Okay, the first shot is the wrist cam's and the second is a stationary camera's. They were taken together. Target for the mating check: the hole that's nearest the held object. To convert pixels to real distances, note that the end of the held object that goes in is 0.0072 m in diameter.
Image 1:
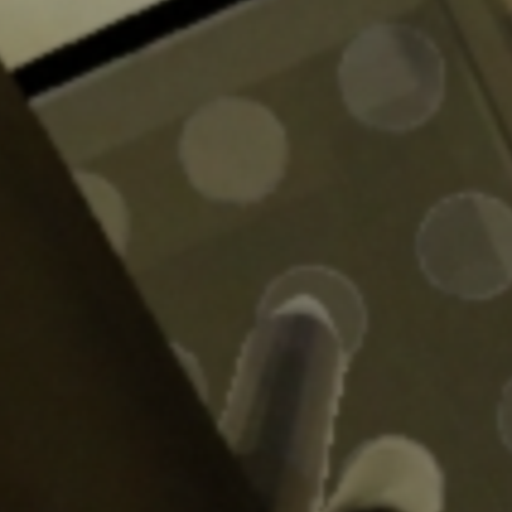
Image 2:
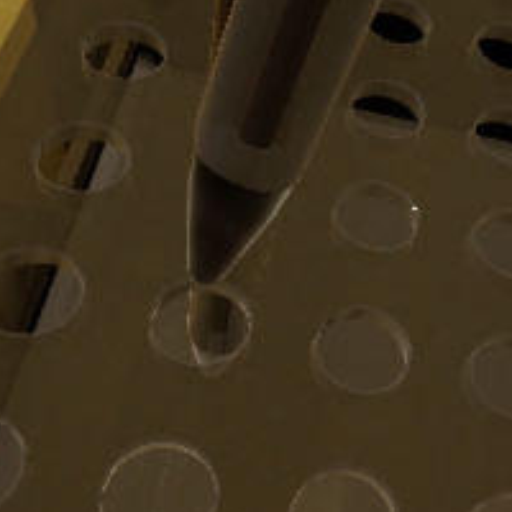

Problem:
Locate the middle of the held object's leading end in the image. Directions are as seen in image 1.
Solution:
(305, 310)

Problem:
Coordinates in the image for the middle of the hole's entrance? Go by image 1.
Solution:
(311, 319)

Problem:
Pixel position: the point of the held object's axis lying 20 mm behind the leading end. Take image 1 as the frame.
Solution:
(290, 373)

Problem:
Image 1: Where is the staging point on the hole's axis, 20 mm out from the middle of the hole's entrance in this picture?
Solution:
(304, 307)

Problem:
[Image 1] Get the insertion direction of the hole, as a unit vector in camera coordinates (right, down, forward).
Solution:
[0.04, 0.10, 0.99]

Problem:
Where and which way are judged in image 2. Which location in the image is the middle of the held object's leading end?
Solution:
(202, 277)

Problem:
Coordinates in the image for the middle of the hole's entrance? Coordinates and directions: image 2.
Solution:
(201, 320)

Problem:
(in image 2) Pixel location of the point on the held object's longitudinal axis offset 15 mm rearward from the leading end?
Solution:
(247, 158)

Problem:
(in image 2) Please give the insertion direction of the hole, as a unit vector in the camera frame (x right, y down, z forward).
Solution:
[-0.21, 0.48, 0.85]

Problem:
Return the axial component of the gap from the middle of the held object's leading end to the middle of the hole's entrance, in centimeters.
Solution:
0.99

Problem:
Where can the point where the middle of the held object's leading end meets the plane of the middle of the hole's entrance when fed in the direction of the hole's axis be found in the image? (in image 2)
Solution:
(201, 323)

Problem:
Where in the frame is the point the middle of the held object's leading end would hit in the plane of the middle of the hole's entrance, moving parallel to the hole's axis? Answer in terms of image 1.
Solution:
(309, 315)

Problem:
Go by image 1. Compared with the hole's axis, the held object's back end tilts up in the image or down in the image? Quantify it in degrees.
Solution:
22° down

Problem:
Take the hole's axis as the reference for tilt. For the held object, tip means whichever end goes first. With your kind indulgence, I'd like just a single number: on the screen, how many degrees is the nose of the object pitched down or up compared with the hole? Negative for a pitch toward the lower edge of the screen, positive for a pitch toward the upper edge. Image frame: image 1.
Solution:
+22°

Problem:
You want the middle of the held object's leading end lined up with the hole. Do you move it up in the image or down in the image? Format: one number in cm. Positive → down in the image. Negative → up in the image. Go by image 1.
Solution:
+0.03

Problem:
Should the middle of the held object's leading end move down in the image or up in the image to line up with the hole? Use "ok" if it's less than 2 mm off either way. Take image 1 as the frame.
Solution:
ok

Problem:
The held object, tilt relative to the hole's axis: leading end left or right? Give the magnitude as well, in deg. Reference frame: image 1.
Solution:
2° right

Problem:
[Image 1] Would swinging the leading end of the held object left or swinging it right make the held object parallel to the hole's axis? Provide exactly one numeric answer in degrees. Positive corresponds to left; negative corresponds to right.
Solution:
+2
